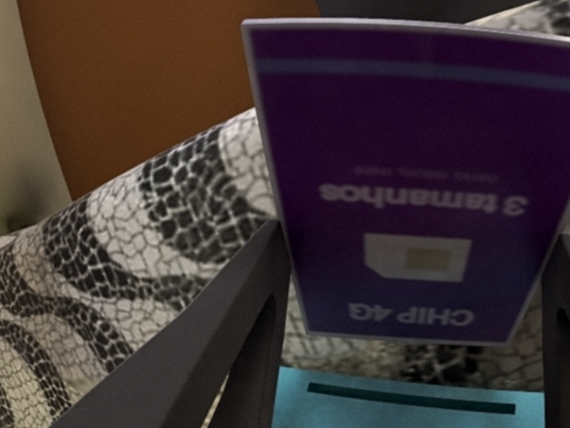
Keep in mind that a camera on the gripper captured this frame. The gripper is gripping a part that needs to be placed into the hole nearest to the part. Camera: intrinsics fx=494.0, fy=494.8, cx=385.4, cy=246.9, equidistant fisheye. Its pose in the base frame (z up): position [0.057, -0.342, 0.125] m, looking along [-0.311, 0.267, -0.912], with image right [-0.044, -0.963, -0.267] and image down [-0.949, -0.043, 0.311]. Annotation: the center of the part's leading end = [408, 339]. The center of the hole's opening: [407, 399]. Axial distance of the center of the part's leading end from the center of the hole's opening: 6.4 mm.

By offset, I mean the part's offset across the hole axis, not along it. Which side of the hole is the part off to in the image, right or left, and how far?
Right, 4.1 mm
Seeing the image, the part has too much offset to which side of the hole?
The right
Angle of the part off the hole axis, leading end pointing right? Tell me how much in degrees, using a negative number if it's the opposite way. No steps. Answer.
-8.5
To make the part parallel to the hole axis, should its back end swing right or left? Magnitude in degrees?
left, 8.5 deg
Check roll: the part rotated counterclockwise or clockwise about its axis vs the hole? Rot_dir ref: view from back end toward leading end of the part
counterclockwise
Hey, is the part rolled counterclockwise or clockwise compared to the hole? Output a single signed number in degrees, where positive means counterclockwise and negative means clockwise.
8.3
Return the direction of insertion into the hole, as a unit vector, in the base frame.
[-0.89, 0.00, -0.45]
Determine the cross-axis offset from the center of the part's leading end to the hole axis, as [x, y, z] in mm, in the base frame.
[-6.9, -2.0, 13.7]
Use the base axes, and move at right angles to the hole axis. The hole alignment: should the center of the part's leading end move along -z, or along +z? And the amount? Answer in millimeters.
+z, 13.7 mm
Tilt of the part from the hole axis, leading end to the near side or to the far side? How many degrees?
far side, 9.7 deg
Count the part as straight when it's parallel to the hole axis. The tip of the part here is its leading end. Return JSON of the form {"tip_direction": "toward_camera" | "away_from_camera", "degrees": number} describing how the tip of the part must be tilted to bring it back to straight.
{"tip_direction": "toward_camera", "degrees": 9.7}
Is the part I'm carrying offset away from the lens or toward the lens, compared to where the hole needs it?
It's offset away from the lens.
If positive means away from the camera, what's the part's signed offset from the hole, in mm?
+15.0 mm
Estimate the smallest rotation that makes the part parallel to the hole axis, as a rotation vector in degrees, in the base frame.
[-5, 6, 10]
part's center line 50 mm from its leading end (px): [421, 220]
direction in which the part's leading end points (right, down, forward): [-0.02, 0.61, 0.79]
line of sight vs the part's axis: 27.4 deg
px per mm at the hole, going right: 3.7
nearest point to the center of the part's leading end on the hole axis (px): [404, 388]
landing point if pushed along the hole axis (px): [410, 352]
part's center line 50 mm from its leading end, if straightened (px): [377, 199]
